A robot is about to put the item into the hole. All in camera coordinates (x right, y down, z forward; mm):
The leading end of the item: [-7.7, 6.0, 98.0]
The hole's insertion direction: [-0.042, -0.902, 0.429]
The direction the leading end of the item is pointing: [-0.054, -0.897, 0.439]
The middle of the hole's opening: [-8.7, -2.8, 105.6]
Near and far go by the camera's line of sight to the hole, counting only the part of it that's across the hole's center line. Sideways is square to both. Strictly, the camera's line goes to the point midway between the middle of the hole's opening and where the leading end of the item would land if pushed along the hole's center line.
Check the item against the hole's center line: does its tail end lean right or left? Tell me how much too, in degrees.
1° right
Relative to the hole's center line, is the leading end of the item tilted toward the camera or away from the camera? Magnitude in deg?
1° away
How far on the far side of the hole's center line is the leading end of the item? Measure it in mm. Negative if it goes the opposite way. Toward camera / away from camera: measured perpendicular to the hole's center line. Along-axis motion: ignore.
-3.2
